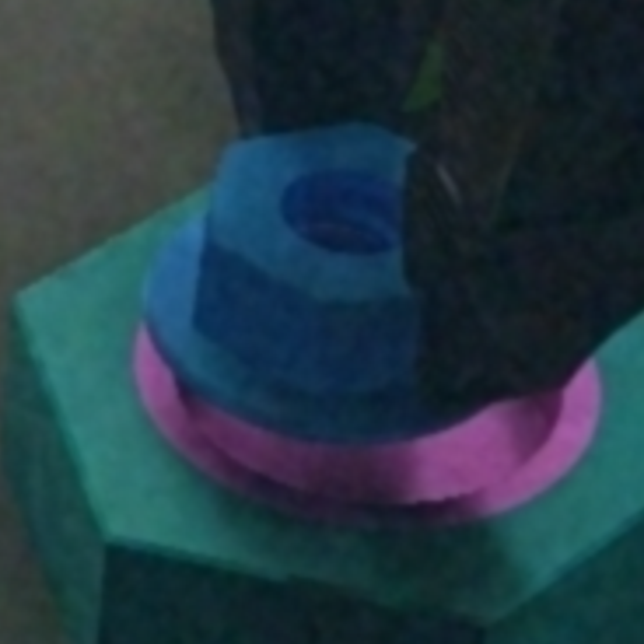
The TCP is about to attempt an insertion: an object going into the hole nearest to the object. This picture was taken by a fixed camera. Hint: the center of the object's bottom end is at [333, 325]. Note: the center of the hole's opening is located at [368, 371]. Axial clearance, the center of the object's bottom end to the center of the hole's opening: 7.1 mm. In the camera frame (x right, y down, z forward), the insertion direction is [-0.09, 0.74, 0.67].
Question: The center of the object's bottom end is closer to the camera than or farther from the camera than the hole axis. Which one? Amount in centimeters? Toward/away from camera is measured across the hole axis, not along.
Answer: closer, 0.28 cm

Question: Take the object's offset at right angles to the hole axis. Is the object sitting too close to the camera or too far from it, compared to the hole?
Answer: Too close

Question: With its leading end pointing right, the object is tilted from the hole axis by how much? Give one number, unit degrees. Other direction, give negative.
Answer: -1

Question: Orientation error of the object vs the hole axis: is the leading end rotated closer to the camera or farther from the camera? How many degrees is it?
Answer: closer, 1 degree

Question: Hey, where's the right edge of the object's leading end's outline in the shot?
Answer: [524, 352]

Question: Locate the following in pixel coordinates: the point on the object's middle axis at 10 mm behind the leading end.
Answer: [346, 237]

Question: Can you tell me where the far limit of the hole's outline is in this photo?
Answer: [383, 251]

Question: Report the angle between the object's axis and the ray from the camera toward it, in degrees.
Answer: 52 degrees

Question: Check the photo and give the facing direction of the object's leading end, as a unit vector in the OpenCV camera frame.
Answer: [-0.11, 0.74, 0.66]

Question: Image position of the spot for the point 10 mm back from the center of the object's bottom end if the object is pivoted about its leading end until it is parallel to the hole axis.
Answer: [344, 237]

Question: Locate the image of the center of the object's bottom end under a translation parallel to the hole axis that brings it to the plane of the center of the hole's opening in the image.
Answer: [325, 385]
